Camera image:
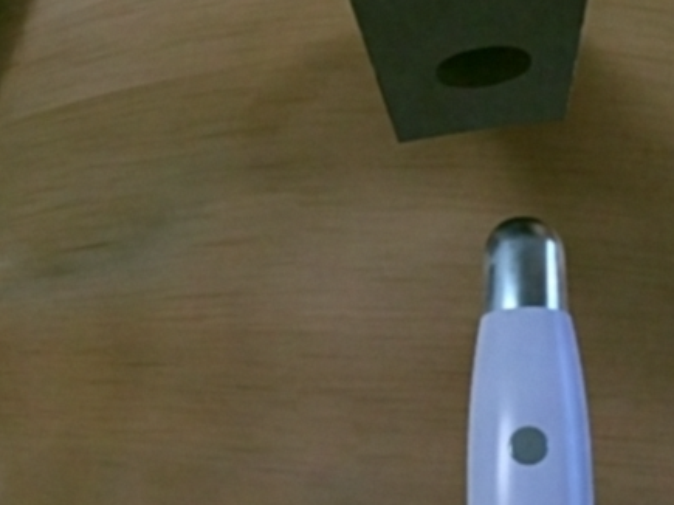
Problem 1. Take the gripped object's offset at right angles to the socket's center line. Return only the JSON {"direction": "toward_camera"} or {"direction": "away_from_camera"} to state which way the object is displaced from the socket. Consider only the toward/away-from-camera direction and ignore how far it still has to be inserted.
{"direction": "toward_camera"}

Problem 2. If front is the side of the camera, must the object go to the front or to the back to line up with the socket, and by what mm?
To the back, 2.7 mm.

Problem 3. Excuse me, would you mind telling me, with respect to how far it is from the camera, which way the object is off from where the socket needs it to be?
Too near the camera

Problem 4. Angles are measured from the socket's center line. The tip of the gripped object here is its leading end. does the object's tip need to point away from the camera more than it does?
no

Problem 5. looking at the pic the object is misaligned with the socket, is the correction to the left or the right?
to the left

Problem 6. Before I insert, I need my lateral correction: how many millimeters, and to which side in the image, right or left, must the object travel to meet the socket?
1.8 mm, left

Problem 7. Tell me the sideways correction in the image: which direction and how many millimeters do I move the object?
Left, 1.8 mm

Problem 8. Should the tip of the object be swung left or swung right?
It should be swung left.

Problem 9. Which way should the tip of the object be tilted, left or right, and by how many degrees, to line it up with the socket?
Left, 6.9 degrees

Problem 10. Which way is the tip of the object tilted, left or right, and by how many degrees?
Right, 6.9 degrees
